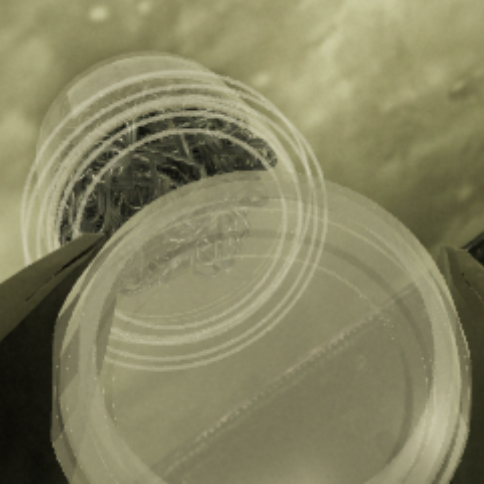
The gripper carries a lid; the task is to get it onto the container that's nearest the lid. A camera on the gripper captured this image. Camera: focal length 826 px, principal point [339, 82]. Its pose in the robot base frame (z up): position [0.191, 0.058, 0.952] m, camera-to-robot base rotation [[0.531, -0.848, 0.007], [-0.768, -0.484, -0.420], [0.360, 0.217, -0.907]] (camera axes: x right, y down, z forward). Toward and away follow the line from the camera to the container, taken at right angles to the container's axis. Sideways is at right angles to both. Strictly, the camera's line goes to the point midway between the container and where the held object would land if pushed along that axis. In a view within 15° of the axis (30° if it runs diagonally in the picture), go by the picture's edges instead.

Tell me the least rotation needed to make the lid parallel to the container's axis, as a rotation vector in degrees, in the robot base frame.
[19, 8, 0]

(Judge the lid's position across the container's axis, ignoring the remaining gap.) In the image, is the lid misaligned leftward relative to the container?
No

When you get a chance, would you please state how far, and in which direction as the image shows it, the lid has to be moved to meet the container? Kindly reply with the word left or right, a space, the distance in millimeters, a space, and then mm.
left 2 mm

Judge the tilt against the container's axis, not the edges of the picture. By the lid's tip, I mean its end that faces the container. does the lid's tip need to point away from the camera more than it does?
no

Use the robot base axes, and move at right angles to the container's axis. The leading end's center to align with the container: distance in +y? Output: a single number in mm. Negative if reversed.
+5

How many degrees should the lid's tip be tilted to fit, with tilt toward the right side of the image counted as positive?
-17°

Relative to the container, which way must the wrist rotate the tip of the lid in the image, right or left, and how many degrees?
Left, 17 degrees

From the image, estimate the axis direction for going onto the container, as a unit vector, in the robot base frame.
[0.00, 0.00, -1.00]

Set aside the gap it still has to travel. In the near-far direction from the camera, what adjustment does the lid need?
Move it nearer the camera.

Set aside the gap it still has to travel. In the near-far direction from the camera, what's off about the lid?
It's too far from the camera.

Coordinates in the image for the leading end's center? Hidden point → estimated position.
[265, 358]

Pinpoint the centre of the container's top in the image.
[185, 232]

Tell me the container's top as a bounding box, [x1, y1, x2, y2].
[55, 112, 303, 347]

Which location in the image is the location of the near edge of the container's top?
[130, 125]

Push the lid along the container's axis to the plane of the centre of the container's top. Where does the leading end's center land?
[205, 246]

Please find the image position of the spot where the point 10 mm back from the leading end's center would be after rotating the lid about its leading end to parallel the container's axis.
[285, 396]

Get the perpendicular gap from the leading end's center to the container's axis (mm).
5 mm
